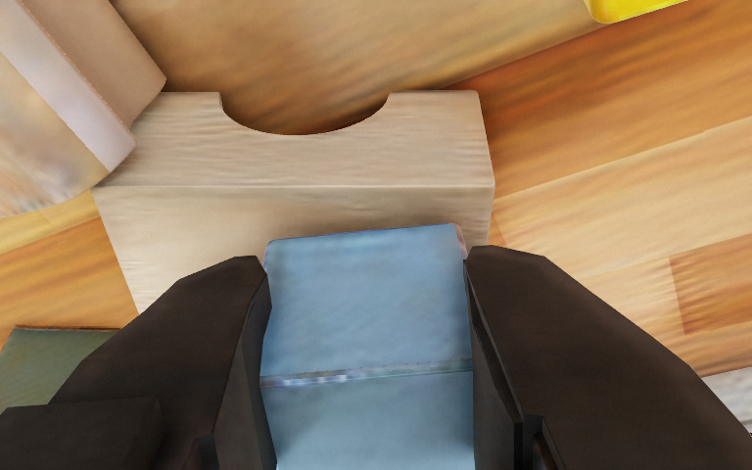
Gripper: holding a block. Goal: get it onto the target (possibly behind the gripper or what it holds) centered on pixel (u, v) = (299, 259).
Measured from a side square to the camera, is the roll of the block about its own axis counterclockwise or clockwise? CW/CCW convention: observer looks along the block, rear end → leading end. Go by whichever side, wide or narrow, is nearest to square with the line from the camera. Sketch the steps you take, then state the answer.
Across its leading end, its midline runs from [282, 310] to [461, 293]
Square to the camera, that would run from [281, 305] to [461, 298]
So it's rolled about 4° counterclockwise
Final answer: counterclockwise
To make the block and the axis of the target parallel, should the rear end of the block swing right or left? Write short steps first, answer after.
Leading end at [371, 302]
20 mm back along its center line: [375, 396]
If it were straight, that would be at [368, 407]
The difference has a component of 5.0 px right
At about 7.11 px/mm, that's 5.0 / 7.11 = 0.7 mm
Its rear end leans asin(0.7 / 20) = 2° that way, so its leading end points left
Final answer: left
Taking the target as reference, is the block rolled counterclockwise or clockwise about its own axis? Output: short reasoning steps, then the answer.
Across its leading end, its midline runs from [282, 310] to [461, 293]
Matched to the target, that would run from [281, 305] to [461, 298]
So it's rolled about 4° counterclockwise
Final answer: counterclockwise
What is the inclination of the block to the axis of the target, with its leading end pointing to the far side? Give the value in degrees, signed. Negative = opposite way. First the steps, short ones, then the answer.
Leading end at [371, 302]
20 mm back along its center line: [375, 396]
If it were straight, that would be at [368, 407]
The difference has a component of 10.6 px to the near side
At about 4.12 px/mm, that's 10.6 / 4.12 = 2.6 mm
Its rear end leans asin(2.6 / 20) = 7° that way, so its leading end points to the far side
Final answer: +7
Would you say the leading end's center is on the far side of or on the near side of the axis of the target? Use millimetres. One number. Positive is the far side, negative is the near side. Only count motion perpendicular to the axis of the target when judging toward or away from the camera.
+4.5
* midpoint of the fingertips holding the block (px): [369, 326]
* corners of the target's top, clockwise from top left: [84, 186], [497, 185], [479, 320], [137, 319]
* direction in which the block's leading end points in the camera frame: [-0.03, -0.57, 0.82]
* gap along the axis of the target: 3.9 mm
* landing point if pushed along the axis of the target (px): [372, 284]
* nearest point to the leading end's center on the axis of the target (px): [296, 276]
